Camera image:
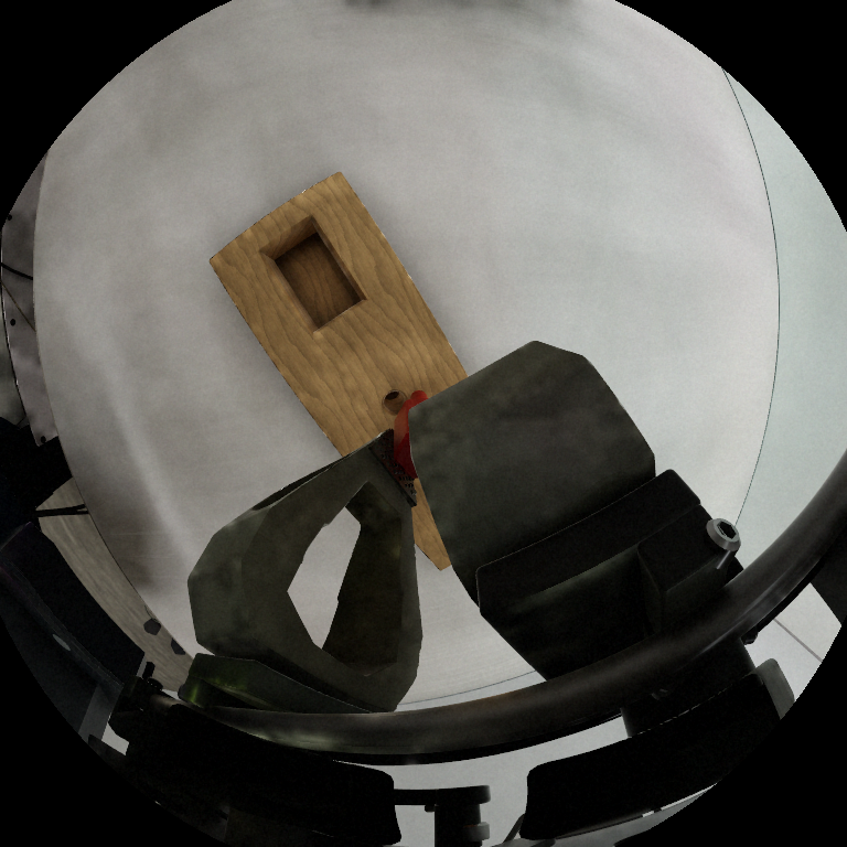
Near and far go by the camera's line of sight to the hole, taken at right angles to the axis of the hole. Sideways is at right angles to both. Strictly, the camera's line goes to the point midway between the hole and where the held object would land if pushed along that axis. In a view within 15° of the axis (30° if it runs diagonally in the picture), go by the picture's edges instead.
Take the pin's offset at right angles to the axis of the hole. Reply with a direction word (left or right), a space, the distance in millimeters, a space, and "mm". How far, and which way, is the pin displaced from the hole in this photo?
right 10.0 mm
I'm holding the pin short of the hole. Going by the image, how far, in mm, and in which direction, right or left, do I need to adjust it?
10.0 mm, left
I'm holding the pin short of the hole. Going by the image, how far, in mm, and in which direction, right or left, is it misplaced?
10.0 mm, right
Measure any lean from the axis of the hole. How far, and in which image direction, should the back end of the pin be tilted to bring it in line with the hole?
11° to the right
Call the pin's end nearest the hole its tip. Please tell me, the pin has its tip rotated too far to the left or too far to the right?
Too far to the right.
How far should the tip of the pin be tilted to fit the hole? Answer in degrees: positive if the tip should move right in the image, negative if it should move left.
-11°
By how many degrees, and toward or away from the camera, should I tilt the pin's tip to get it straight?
7 degrees, away from the camera.
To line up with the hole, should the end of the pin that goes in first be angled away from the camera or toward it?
away
